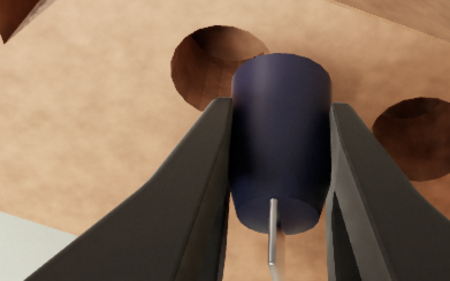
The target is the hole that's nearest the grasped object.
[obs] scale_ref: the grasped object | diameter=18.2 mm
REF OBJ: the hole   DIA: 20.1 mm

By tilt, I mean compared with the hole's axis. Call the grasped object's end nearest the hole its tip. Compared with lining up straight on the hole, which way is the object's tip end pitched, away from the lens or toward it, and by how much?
Toward the lens, 20°
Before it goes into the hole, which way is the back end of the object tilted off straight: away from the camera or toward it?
The back end is tilted 20° away from the camera.
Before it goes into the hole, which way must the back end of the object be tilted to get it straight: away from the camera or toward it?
The back end must be tilted 20° toward the camera.
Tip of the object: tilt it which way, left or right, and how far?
2° to the right
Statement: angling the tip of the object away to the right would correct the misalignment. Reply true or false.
true
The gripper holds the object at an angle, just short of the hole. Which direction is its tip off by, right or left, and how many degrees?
Left, 2 degrees
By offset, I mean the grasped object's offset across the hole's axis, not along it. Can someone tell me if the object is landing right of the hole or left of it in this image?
It's landing right of it.
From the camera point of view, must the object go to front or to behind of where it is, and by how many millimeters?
To behind, 1 mm
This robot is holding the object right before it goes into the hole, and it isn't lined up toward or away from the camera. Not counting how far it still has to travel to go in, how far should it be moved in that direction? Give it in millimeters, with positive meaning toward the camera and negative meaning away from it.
-1 mm
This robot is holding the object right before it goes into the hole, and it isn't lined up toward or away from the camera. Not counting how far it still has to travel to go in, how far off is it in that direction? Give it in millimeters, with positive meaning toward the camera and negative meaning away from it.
+1 mm
